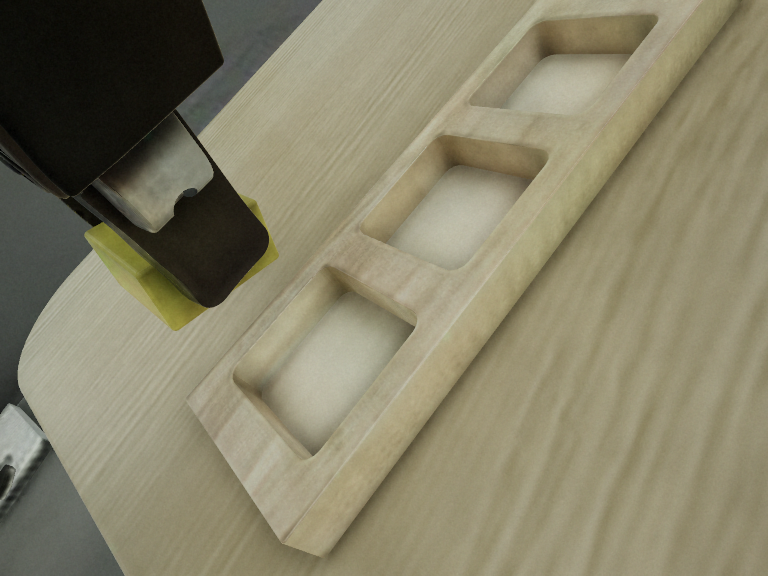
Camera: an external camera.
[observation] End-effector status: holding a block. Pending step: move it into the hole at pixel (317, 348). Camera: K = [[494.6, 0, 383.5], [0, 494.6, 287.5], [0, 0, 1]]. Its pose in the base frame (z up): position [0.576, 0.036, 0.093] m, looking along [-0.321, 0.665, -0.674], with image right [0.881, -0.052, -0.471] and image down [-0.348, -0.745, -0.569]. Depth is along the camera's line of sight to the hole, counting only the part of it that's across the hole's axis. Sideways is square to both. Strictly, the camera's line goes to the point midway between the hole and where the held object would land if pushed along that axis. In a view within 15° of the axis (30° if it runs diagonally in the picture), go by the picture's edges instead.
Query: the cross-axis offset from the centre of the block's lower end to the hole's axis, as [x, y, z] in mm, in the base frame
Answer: [24.5, -21.9, 0.0]
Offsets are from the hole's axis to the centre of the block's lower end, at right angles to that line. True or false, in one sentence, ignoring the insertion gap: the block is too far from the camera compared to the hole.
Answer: True, it is too far from the camera.
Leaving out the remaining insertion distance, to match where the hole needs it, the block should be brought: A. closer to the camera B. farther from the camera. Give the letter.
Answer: A
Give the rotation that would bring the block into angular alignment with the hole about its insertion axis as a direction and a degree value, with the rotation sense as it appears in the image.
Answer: clockwise 6 deg
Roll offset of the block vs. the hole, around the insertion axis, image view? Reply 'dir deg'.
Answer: ccw 6
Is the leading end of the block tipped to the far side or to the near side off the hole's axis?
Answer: Far side
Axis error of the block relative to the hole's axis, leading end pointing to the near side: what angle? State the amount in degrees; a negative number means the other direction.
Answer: -6
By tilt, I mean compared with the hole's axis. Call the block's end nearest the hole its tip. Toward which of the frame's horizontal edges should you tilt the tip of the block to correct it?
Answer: Toward the top edge
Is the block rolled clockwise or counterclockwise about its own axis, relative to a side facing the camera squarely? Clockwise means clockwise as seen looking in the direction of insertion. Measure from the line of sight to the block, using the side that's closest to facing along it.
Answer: Counterclockwise
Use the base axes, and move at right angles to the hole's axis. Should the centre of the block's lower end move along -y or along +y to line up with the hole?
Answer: -y
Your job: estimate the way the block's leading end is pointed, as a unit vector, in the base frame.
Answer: [-0.29, -0.13, -0.95]
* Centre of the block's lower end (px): (199, 272)
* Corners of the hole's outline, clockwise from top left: (326, 261), (426, 317), (305, 467), (226, 374)
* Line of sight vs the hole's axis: 48°
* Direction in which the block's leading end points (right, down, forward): [0.20, 0.74, 0.65]
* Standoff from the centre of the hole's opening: 18.2 mm
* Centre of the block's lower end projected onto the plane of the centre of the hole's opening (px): (246, 310)
